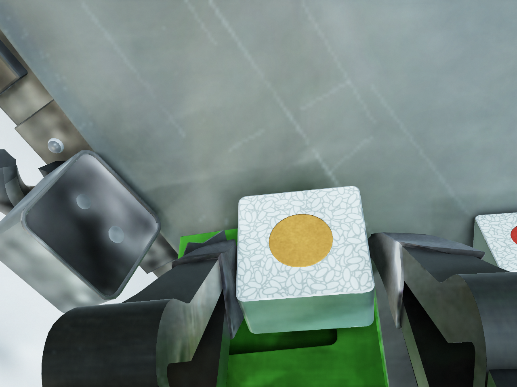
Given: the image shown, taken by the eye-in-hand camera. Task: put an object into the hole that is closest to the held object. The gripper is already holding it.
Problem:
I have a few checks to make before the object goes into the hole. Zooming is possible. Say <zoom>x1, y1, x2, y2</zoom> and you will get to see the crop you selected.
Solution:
<zoom>180, 77, 490, 387</zoom>
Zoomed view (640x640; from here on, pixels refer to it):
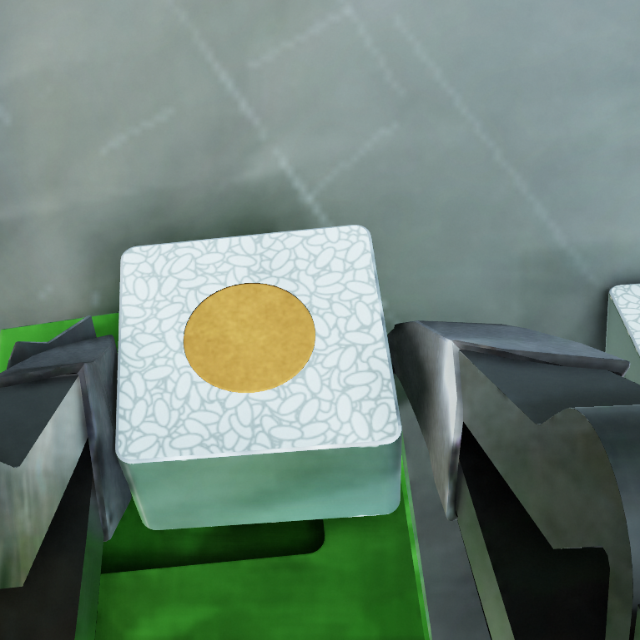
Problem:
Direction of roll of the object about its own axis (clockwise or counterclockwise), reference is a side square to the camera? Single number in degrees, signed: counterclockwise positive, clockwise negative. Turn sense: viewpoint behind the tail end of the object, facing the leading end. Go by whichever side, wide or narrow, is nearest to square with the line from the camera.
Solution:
-5
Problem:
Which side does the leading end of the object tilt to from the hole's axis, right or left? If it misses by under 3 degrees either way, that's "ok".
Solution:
left
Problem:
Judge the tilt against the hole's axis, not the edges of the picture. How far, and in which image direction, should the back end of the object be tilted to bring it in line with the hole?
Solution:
5° to the left
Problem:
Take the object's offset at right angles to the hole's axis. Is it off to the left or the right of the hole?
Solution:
right
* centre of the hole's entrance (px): (193, 449)
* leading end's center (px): (262, 412)
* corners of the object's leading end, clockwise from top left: (143, 325), (370, 304), (402, 515), (141, 532)
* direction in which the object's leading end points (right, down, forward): [0.15, 0.63, 0.76]
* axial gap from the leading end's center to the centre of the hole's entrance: 4.2 mm
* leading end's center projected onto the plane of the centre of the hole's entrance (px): (267, 425)
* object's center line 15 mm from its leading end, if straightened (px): (244, 361)
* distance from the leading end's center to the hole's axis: 12.1 mm
